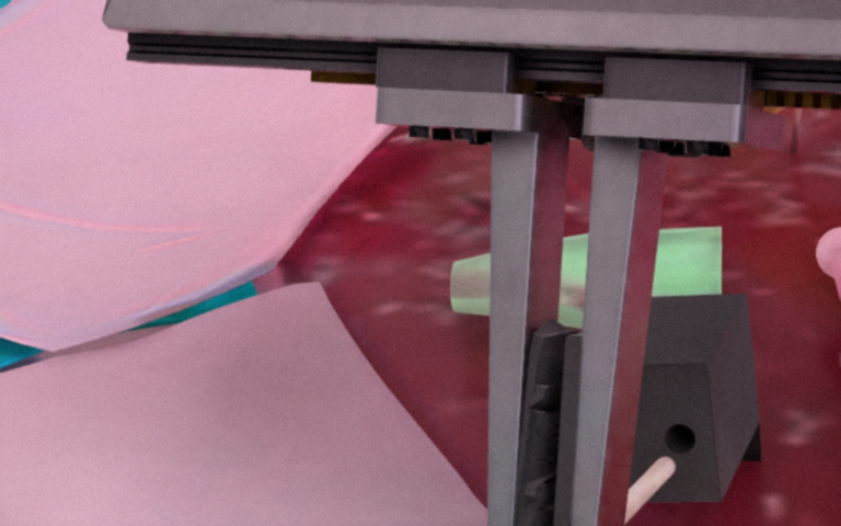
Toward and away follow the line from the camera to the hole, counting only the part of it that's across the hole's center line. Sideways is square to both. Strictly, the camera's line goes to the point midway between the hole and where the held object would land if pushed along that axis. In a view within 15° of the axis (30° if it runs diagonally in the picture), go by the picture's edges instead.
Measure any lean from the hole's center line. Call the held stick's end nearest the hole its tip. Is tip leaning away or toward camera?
away
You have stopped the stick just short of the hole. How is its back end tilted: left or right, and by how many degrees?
Left, 5.0°
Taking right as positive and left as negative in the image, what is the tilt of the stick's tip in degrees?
5.0°
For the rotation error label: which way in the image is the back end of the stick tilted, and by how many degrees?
Left, 5.0°
